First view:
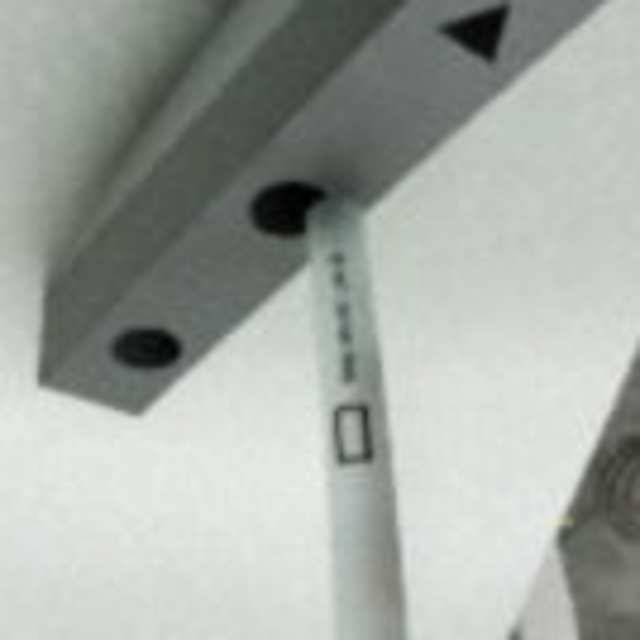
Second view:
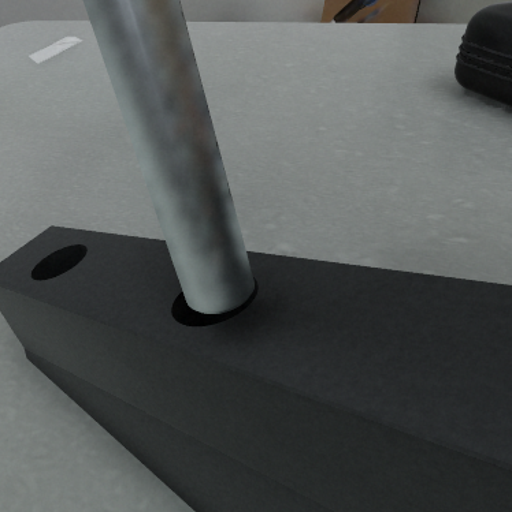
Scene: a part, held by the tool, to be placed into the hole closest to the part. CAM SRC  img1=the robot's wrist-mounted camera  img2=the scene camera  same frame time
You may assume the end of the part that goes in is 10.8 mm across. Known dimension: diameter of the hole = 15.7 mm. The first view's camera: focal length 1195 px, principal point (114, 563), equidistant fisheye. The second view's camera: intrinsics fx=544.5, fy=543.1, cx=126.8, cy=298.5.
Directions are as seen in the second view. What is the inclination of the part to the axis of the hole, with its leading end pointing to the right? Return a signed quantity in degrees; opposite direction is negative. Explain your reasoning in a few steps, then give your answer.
Leading end at (221, 296)
30 mm back along its center line: (164, 108)
If it were straight, that would be at (149, 114)
The difference has a component of 16.2 px to the right
At about 7.88 px/mm, that's 16.2 / 7.88 = 2.1 mm
Its rear end leans asin(2.1 / 30) = 4° that way, so its leading end points to the left
Answer: -4
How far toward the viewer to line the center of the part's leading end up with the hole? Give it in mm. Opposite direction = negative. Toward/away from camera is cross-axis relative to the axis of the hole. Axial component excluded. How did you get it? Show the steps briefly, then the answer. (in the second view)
The second view: leading end at (221, 296), hole at (213, 297)
The first view: leading end at (334, 215), hole at (290, 210)
Let g be the gap along the axis, d the offset away from the second view's camera, and s the offset to the right in the second view
s ≈ 1.2 mm
In the second view it looks -0.3 mm out along the axis: 0.85 g + 0.53 d = -0.3
In the first view it looks 8.0 mm across the axis (right is positive): -0.98 d - 0.22 s = 8.0
Solving: g = 4.9 mm, d = -8.4 mm
Answer: -8.4
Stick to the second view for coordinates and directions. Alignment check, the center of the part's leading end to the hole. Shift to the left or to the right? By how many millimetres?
1.2 mm left
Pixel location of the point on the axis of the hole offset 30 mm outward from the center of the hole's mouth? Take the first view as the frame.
(301, 336)
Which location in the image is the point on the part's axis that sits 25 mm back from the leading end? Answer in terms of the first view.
(345, 316)
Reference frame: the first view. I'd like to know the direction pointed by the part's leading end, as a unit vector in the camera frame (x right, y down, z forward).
[0.04, -0.87, 0.49]
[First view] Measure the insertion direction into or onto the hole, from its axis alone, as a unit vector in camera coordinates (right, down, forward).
[0.02, -0.90, 0.43]
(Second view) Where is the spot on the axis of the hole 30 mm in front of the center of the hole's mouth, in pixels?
(148, 137)
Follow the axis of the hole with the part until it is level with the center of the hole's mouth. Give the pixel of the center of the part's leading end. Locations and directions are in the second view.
(231, 320)
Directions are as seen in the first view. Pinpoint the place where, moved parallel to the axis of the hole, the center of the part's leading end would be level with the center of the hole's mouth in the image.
(331, 196)
